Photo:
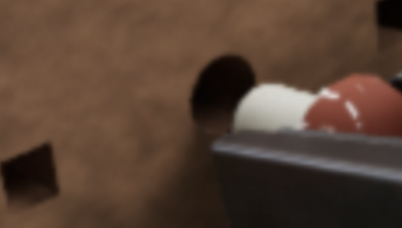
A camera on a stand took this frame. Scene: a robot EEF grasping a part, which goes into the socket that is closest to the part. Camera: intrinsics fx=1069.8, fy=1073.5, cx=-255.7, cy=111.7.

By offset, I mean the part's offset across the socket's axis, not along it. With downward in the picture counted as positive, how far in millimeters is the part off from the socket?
+1.1 mm
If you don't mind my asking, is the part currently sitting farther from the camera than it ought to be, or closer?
farther
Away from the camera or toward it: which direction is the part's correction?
Toward the camera.
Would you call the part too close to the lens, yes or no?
No
